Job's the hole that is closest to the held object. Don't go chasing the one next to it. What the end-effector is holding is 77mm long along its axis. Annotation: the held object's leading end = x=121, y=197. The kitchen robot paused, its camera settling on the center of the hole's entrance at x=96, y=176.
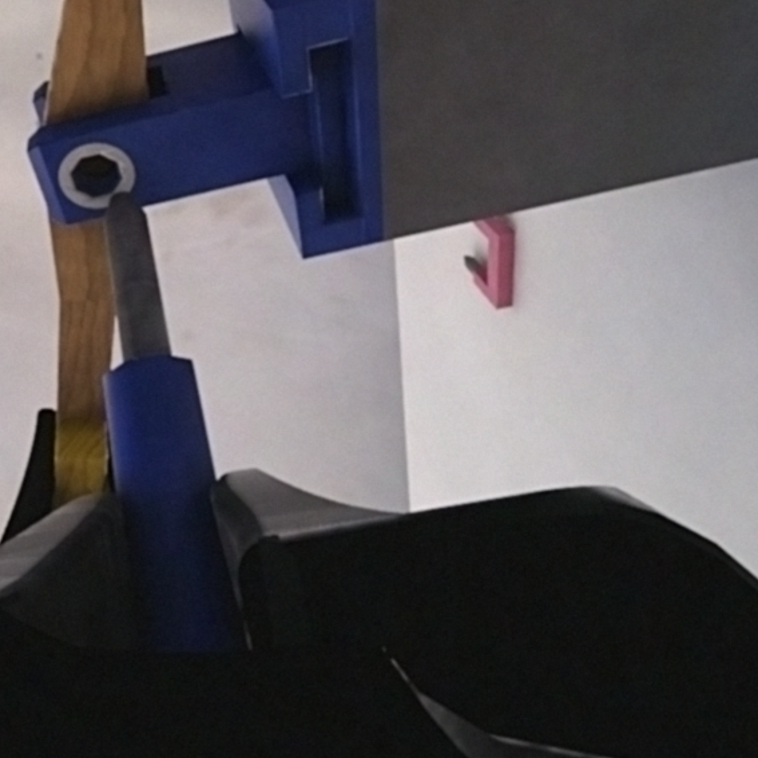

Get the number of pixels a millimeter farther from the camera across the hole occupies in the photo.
4.3
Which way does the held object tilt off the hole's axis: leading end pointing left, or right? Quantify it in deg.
left, 2°
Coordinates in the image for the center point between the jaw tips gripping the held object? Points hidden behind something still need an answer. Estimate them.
x=184, y=550
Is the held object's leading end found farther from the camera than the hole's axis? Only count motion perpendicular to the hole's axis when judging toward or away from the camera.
no
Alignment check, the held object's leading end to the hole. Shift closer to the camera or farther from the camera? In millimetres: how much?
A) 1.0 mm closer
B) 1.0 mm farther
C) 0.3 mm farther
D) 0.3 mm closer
B
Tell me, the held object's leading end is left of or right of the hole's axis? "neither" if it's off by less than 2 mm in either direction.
right
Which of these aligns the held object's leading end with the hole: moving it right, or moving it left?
left
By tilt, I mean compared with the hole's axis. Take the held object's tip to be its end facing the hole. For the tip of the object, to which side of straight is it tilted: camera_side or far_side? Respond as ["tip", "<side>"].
["tip", "camera_side"]
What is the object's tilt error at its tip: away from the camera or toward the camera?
The tip is off by 21° toward the camera.
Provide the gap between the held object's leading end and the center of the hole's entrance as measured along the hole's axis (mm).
9.9 mm
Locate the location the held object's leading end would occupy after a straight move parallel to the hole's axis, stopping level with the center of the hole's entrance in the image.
x=118, y=170
